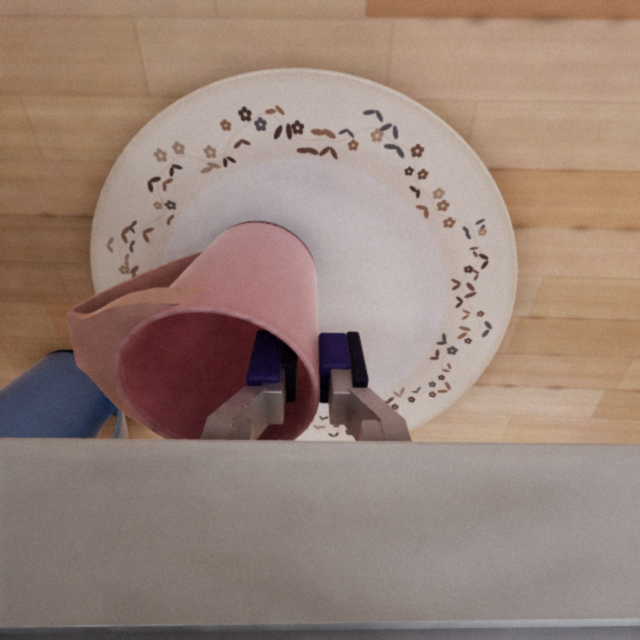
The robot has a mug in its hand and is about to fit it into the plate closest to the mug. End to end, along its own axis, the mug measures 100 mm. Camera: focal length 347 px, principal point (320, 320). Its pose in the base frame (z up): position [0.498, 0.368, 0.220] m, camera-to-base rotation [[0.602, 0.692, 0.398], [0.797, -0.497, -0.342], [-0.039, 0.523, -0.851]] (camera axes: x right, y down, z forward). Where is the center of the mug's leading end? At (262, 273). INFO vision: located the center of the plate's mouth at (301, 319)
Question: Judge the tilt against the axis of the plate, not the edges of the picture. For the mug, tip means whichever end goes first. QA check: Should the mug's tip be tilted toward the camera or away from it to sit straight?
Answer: The tip should be tilted 2° away from the camera.

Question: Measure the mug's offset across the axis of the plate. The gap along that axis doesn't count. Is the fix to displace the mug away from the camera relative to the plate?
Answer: Yes

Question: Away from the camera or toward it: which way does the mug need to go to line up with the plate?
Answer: away

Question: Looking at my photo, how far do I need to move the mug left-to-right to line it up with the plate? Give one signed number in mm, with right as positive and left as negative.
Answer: +32 mm

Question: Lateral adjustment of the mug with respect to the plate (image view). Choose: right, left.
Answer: Right

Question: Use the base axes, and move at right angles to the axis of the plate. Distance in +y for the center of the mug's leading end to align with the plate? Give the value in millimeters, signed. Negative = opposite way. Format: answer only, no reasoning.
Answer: -2

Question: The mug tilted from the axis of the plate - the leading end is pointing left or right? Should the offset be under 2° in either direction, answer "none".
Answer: none

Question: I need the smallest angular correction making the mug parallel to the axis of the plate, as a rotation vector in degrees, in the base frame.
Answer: [0, -2, 0]

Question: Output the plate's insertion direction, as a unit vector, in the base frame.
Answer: [0.00, 0.00, -1.00]

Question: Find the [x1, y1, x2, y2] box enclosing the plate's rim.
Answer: [98, 79, 510, 448]

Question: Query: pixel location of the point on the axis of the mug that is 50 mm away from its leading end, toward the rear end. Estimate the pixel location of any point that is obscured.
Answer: (245, 319)

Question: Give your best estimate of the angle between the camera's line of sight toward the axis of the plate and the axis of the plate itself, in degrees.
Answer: 32°

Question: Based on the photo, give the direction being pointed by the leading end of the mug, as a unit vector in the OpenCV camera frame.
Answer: [0.02, -0.55, 0.83]

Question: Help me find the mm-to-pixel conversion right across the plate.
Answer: 1.5

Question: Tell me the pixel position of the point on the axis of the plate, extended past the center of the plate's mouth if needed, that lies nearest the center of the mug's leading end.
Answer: (301, 322)

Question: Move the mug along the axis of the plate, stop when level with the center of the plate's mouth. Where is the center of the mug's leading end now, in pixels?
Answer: (263, 271)

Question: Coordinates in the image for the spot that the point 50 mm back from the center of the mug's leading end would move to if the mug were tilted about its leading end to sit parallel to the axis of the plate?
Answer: (243, 316)
